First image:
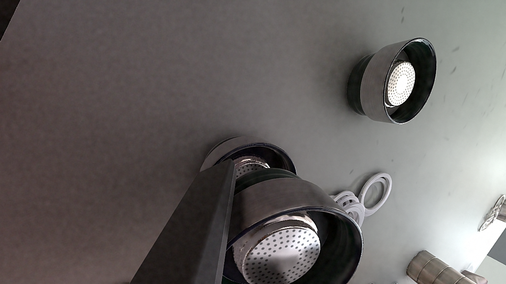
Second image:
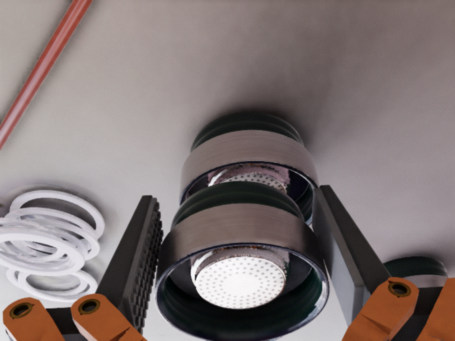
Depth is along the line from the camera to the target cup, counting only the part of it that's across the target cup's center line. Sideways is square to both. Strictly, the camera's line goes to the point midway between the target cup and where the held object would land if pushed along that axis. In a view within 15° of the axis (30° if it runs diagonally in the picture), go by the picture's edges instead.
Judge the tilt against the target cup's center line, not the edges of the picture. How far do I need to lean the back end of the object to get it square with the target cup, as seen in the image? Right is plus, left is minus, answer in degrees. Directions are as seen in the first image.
9°
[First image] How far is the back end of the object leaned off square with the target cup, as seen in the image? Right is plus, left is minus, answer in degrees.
-9°
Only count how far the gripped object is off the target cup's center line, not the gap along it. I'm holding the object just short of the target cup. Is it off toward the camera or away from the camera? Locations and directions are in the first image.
It's off away from the camera.
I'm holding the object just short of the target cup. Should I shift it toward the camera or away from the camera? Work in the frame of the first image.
I should shift it toward the camera.
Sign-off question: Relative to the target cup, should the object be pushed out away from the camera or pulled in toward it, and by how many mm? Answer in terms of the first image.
In toward the camera, 6.4 mm
